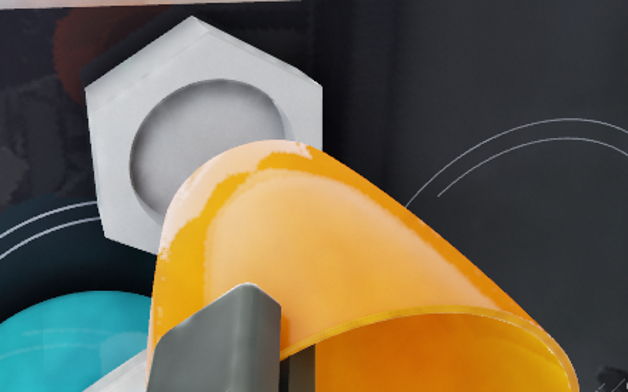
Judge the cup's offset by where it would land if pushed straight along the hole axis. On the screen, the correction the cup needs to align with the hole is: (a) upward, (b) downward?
(b) downward

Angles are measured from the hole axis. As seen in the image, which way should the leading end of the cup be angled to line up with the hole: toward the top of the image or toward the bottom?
bottom

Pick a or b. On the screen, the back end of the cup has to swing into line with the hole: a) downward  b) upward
b

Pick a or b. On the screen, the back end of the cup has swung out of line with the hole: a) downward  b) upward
a

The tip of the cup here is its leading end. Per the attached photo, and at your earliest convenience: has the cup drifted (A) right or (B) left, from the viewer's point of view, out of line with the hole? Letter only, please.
B

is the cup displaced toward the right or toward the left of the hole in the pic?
toward the left
